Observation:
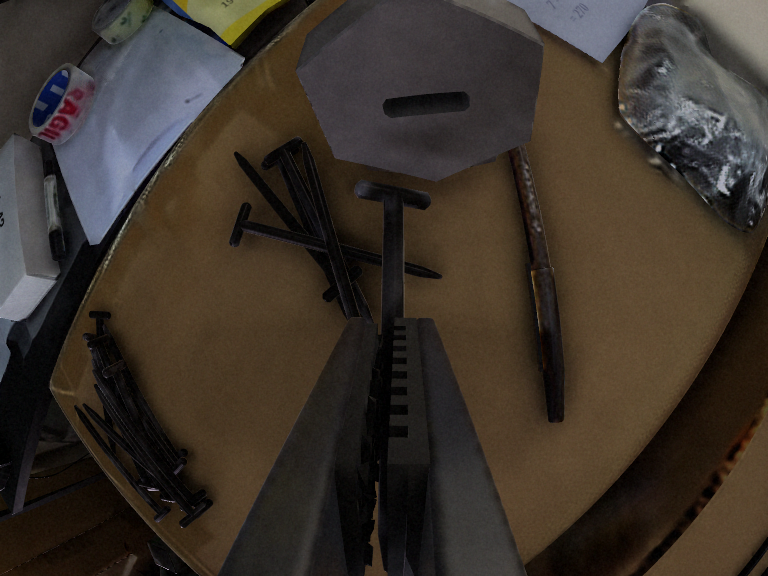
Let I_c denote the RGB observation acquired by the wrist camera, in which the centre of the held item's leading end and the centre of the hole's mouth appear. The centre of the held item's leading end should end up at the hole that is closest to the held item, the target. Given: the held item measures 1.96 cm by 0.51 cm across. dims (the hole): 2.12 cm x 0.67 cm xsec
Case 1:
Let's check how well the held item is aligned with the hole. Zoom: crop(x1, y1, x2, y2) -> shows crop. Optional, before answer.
crop(200, 0, 620, 420)
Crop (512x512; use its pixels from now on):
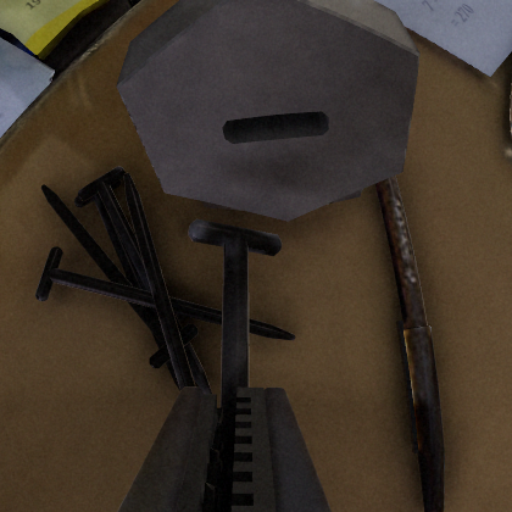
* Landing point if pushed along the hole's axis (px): [235, 180]
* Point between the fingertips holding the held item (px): [233, 456]
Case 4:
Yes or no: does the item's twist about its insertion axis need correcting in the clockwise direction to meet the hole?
No
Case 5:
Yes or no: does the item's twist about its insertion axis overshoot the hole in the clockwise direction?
Yes
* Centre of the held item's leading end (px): [235, 228]
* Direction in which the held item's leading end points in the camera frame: [0.02, -0.94, 0.35]
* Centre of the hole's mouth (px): [276, 127]
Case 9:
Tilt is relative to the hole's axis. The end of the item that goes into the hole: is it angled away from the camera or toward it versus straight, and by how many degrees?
Toward the camera, 2°
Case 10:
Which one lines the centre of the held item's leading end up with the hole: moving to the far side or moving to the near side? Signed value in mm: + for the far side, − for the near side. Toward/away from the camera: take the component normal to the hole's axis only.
-15.4
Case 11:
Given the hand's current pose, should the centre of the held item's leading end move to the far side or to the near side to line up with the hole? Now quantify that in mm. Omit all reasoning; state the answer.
Near side, 15.4 mm
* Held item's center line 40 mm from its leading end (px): [234, 420]
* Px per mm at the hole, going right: 5.0
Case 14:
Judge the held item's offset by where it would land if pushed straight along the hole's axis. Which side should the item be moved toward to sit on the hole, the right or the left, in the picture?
right
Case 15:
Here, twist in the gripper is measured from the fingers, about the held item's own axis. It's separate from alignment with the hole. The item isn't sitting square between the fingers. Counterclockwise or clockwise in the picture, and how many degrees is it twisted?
Clockwise, 19°
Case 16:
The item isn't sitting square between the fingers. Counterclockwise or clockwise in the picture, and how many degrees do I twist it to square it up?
Counterclockwise, 19°
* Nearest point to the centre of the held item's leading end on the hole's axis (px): [280, 176]
